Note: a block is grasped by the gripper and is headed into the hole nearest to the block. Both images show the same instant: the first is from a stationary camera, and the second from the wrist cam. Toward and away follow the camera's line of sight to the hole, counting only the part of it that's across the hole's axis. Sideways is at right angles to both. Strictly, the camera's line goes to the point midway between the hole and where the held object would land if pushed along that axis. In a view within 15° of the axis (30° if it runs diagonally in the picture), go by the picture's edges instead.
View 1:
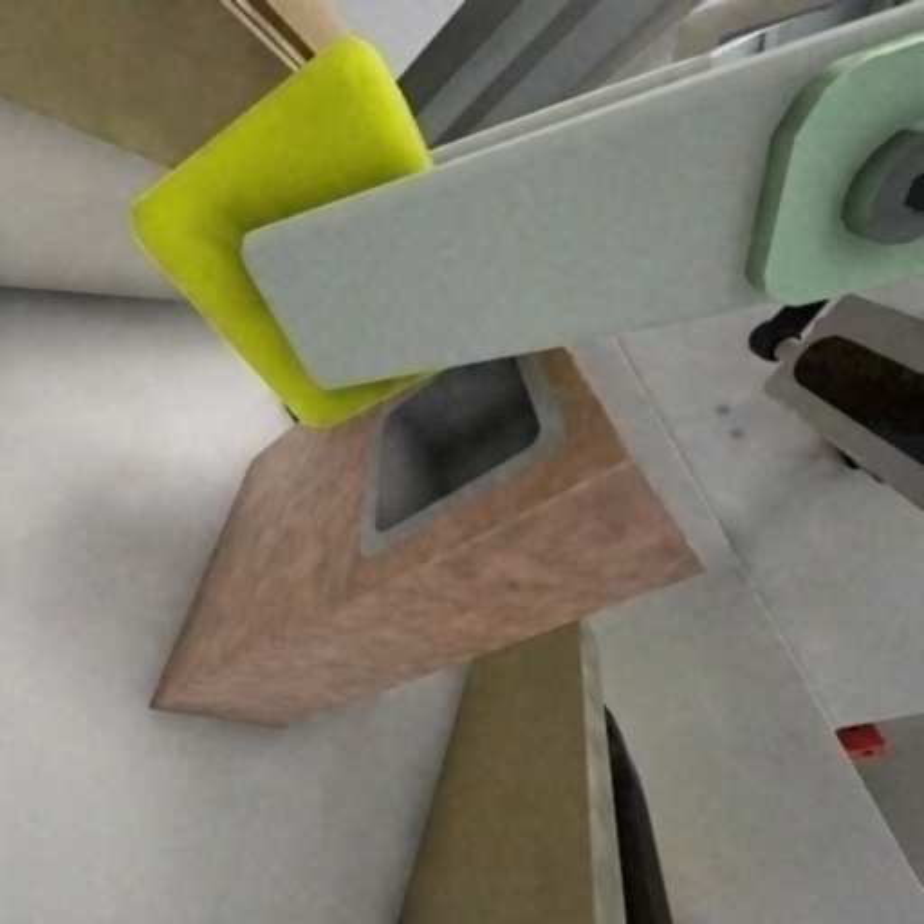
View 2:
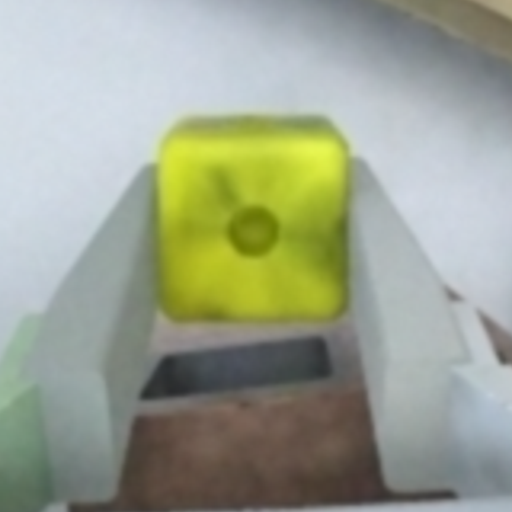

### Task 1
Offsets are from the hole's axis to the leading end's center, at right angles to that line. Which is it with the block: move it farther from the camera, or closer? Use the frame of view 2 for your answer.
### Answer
Move it farther from the camera, 4.3 mm.
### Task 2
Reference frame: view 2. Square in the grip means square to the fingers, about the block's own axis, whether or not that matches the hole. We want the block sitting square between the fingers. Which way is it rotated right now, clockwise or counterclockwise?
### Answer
Right now it's rotated counterclockwise, by 2°.
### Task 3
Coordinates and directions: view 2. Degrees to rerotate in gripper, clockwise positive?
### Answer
+2°
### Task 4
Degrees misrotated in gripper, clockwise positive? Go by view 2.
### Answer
-2°
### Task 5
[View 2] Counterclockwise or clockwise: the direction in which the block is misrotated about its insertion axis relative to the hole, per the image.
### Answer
counterclockwise
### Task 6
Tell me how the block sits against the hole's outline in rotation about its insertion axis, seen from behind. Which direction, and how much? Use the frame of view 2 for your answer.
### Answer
Counterclockwise, 2 degrees
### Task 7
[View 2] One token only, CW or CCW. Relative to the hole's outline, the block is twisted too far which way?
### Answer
CCW
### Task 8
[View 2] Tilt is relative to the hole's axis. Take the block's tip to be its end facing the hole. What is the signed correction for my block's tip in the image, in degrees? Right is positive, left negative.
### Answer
6°
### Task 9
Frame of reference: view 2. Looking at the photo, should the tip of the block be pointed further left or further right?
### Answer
It should be pointed further right.
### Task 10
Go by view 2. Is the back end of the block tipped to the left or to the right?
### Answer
right
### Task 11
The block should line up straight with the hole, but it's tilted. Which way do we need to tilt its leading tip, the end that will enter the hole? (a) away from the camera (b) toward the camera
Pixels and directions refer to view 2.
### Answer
b
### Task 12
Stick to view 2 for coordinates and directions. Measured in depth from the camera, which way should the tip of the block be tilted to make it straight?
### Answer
Toward the camera
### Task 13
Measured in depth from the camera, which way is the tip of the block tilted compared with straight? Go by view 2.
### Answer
Away from the camera
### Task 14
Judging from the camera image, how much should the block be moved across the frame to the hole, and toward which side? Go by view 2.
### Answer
4.3 mm toward the left
